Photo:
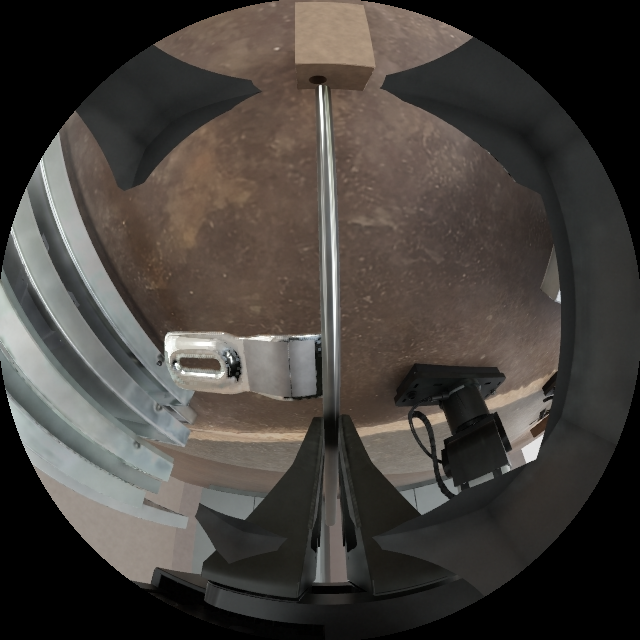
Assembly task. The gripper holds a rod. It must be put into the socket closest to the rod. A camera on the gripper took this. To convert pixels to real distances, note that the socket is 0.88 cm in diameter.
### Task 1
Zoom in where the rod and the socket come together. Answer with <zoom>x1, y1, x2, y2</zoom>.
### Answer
<zoom>270, 40, 370, 140</zoom>
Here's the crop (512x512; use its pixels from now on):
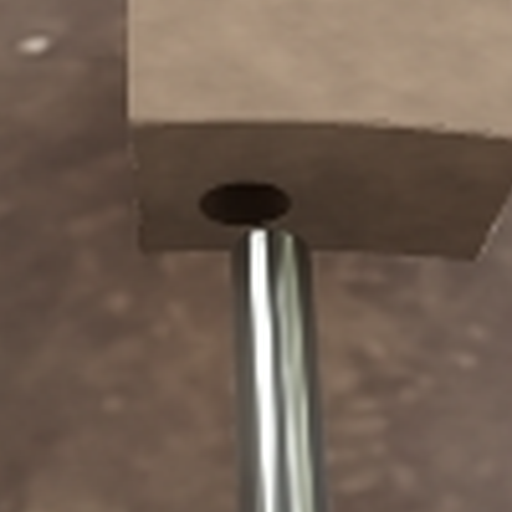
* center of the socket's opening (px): (245, 204)
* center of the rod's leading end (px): (269, 247)
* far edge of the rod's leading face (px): (270, 272)
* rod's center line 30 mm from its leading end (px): (281, 463)
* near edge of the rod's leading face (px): (268, 221)
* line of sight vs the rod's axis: 41.3°
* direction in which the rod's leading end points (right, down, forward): [-0.03, -0.98, -0.19]
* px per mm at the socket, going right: 10.6
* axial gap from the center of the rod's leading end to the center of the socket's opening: 7.1 mm
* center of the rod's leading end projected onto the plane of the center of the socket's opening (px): (267, 195)
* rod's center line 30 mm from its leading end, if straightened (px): (282, 503)
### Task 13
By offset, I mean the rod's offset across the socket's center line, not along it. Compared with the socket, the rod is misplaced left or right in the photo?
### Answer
Right
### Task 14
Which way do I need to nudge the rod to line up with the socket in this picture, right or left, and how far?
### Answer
Left, 2.1 mm
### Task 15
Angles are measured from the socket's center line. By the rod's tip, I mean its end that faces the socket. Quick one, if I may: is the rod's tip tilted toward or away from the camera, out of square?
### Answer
Away
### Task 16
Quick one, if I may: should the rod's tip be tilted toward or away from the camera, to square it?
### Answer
Toward
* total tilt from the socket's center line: 15.3°
